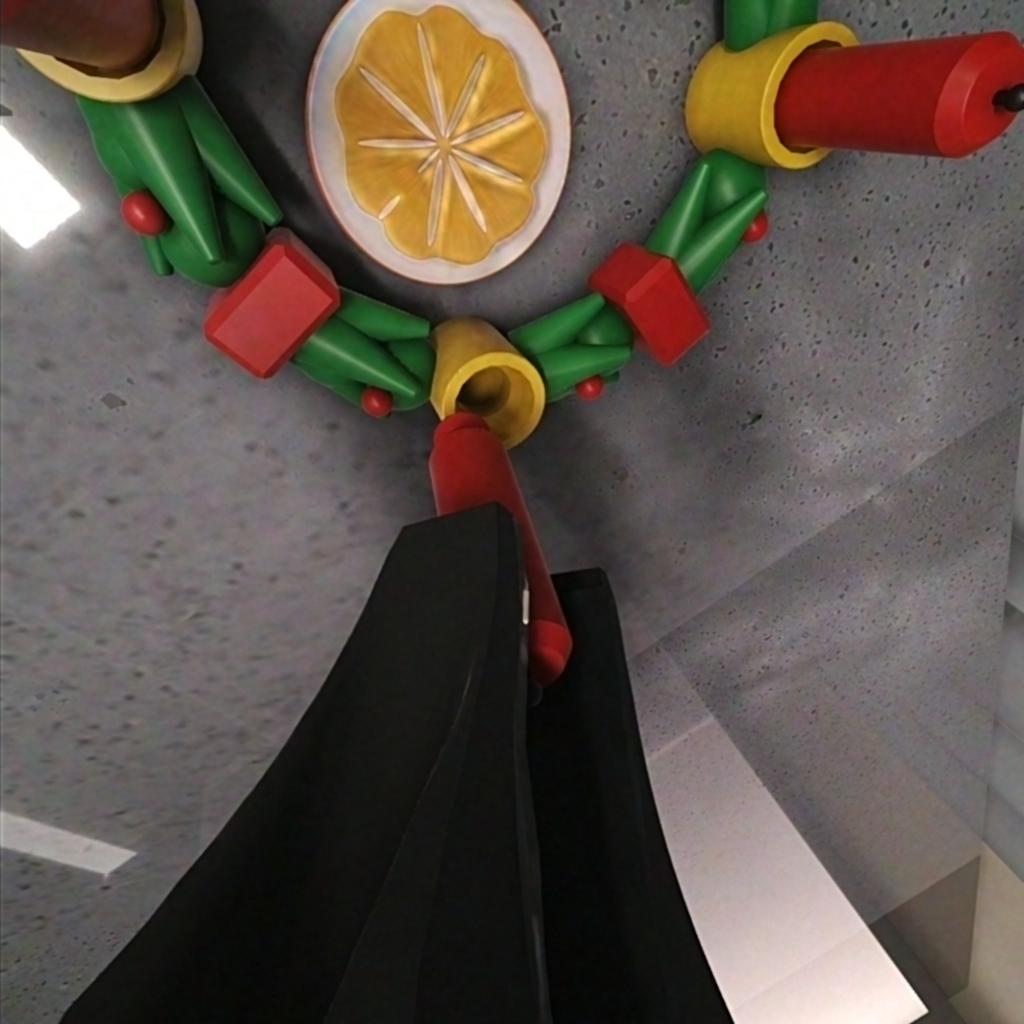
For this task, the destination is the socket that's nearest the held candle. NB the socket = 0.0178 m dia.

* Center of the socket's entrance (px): [495, 405]
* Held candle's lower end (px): [461, 433]
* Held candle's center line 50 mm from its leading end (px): [507, 612]
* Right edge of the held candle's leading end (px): [489, 431]
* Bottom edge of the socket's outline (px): [495, 443]
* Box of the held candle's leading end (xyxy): [433, 409, 488, 456]
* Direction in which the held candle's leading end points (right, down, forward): [-0.21, -0.65, 0.73]
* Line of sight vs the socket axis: 30 degrees
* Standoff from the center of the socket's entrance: 3.9 mm
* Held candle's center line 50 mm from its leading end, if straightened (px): [547, 577]
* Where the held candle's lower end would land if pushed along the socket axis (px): [456, 425]
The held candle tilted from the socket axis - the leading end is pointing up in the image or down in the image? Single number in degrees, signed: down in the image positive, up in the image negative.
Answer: -7
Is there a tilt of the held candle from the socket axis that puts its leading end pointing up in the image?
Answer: Yes
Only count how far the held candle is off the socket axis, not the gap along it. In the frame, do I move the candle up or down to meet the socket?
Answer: up
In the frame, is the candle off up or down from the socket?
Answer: down
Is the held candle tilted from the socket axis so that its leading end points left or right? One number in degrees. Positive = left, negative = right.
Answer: -7
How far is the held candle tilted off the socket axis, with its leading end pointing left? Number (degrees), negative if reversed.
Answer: -7
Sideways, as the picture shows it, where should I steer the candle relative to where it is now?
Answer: Further right
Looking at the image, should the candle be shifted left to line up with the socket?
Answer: No
